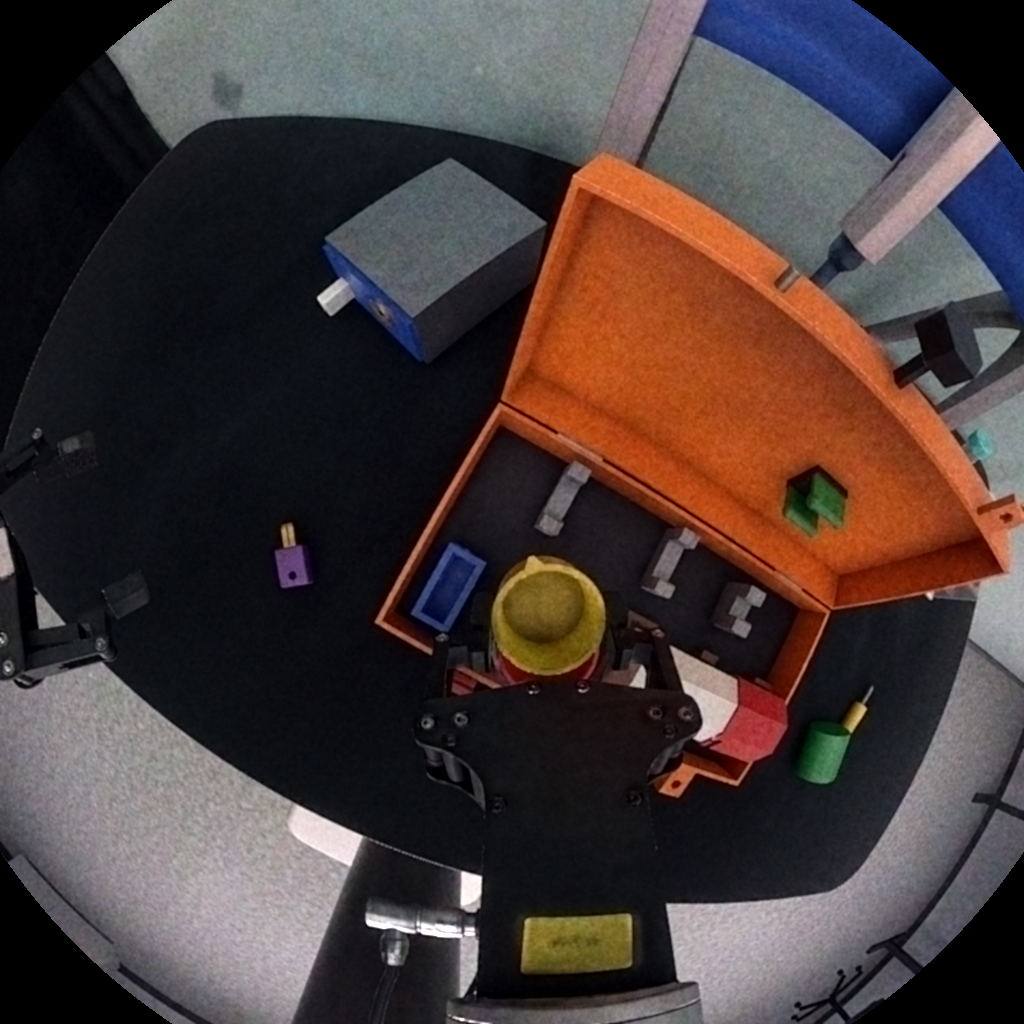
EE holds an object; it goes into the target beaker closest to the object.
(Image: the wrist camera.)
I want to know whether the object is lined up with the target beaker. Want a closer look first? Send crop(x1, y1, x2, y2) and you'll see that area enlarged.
crop(400, 460, 740, 800)
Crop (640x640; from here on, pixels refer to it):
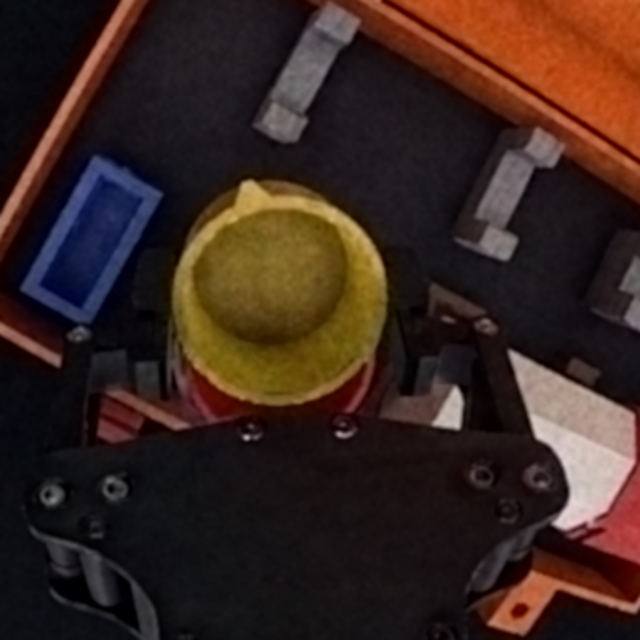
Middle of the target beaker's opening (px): [281, 359]
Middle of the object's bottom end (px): [269, 268]
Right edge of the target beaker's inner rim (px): [367, 355]
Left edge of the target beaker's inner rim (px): [192, 361]
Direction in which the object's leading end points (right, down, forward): [0.02, 0.03, 1.00]
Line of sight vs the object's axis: 11 degrees
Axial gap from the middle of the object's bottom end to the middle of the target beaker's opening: 8.9 mm
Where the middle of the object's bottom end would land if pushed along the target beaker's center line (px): [265, 263]

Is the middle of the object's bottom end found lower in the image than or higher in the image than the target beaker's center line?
Higher

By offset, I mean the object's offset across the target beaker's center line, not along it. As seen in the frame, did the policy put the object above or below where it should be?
Above

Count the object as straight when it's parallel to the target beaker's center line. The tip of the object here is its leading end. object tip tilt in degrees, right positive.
4

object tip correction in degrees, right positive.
-4

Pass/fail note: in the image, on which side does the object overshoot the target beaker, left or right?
Left
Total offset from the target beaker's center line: 28.7 mm
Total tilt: 5 degrees
